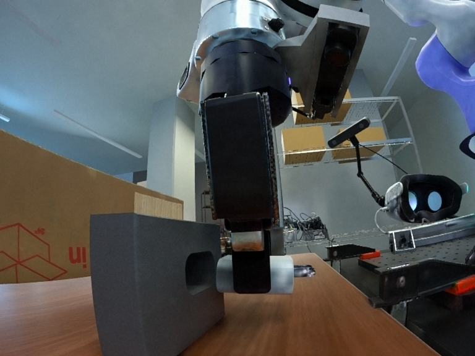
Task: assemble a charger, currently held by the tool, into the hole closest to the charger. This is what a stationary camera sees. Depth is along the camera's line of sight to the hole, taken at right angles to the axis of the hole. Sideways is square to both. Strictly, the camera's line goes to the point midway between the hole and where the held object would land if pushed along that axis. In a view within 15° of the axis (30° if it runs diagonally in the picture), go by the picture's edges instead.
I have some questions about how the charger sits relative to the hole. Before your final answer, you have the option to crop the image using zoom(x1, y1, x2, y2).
zoom(130, 126, 360, 356)
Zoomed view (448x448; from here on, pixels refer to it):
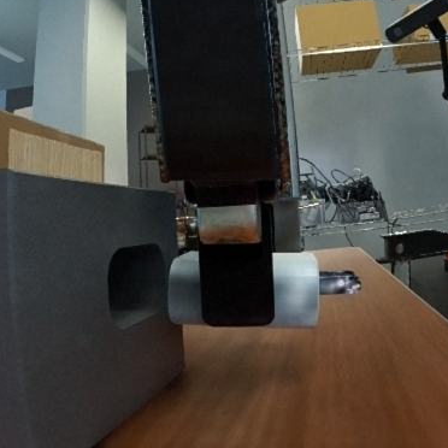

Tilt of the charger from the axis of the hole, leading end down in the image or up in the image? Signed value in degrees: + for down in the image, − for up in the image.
-3

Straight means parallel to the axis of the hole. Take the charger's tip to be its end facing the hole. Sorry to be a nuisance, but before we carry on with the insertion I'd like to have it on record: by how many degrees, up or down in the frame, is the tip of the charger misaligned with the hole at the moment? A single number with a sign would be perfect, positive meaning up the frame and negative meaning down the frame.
+3°

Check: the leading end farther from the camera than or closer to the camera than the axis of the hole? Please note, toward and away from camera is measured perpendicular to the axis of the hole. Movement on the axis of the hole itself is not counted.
Farther

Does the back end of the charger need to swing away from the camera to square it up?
No

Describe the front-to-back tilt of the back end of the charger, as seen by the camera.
Leaning away from the camera

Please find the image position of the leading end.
x=181, y=285

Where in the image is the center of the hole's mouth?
x=140, y=283

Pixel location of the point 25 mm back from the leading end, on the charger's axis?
x=251, y=288

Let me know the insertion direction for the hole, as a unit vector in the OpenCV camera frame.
[-0.95, 0.13, 0.27]

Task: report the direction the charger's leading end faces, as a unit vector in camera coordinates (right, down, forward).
[-0.99, 0.02, 0.17]

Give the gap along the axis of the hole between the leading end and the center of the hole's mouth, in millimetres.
4.4

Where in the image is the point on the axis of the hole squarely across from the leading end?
x=152, y=283
